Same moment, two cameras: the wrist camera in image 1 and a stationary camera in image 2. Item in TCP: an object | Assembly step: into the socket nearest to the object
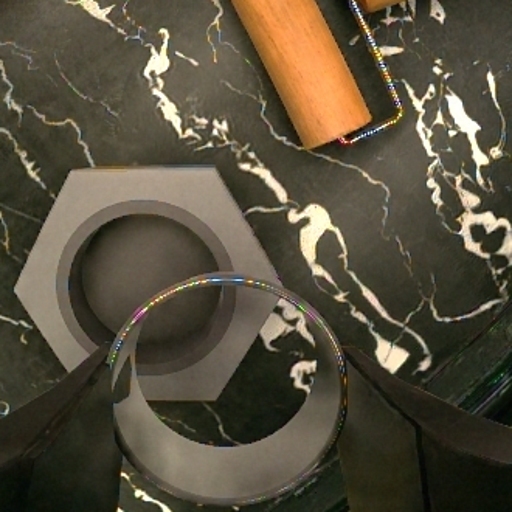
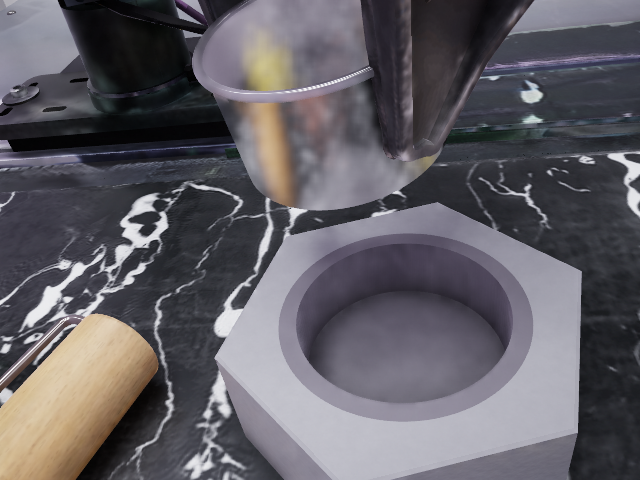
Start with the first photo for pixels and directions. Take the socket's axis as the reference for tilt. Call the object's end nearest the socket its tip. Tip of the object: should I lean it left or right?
Left.
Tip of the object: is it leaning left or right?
Right.
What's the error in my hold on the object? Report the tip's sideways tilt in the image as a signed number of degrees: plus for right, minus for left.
2.5°
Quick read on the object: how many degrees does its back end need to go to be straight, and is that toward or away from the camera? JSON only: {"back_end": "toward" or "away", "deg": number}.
{"back_end": "away", "deg": 8.6}
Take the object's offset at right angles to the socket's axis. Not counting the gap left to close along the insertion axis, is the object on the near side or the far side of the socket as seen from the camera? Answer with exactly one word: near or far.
far
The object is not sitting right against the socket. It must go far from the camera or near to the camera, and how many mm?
Near to the camera, by 5.4 mm.
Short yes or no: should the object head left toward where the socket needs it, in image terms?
Yes
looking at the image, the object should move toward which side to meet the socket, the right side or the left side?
the left side
